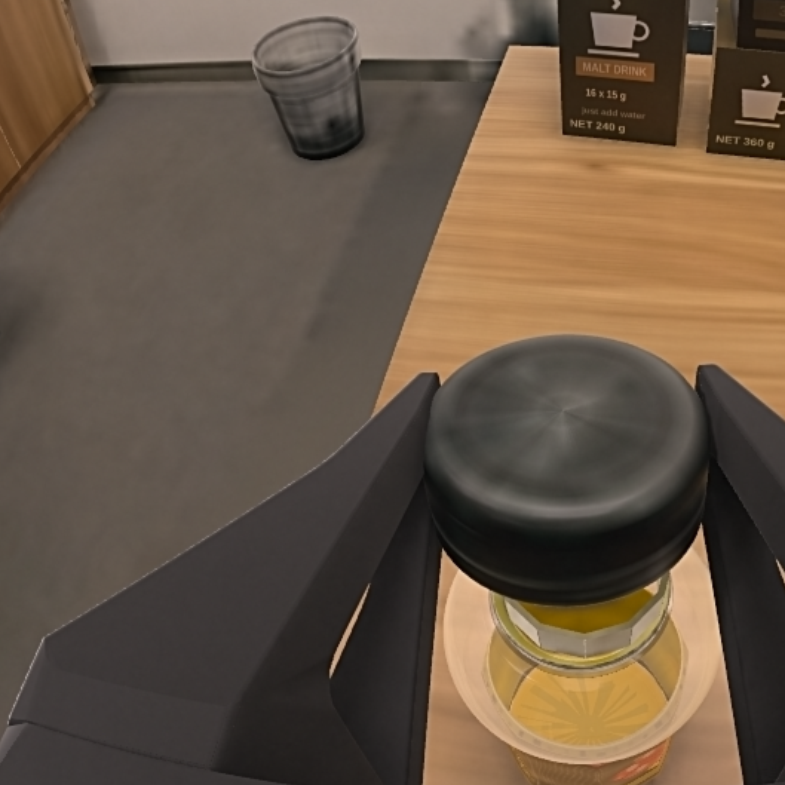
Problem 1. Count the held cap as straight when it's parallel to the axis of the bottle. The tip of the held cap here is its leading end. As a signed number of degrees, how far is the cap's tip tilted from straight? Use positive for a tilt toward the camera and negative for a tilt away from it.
+14.4°
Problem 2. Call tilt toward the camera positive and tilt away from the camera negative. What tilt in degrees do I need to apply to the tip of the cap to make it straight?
-14.4°
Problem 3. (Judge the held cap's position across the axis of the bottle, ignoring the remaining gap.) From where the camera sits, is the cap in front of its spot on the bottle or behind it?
in front
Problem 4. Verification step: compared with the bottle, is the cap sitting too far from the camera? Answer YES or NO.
NO
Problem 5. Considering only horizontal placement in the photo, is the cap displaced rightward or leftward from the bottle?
It's displaced leftward.
